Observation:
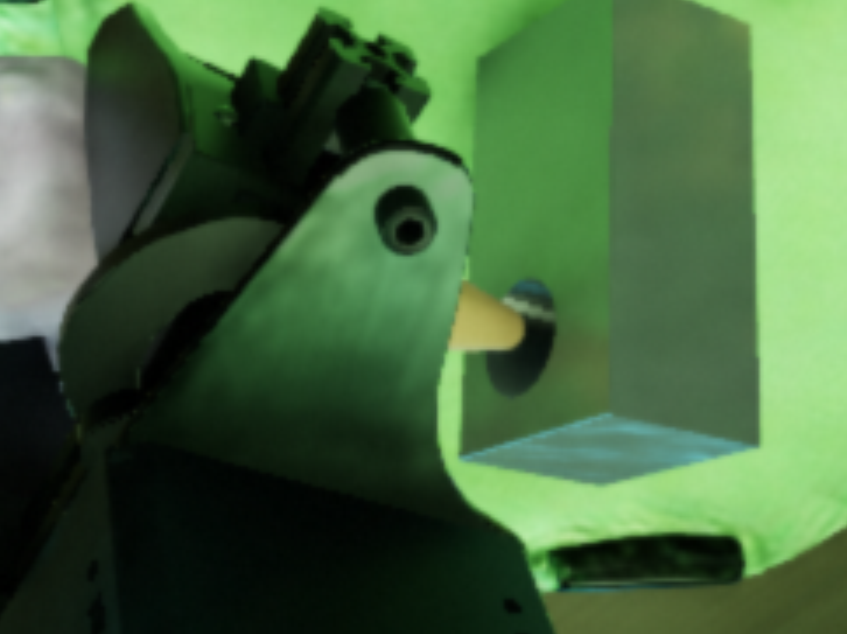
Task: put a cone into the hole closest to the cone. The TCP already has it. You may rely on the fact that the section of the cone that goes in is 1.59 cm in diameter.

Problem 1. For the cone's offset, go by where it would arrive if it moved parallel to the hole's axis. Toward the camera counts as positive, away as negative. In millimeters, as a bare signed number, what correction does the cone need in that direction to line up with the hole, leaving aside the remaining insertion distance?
-3.6
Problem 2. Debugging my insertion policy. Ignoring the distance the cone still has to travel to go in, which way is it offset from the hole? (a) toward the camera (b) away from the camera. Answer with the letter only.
a
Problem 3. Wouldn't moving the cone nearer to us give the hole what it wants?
No
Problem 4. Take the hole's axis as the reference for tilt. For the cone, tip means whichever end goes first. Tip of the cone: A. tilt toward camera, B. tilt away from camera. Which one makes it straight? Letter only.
A
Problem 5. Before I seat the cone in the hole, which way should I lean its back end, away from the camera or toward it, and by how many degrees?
Away from the camera, by 3 degrees.
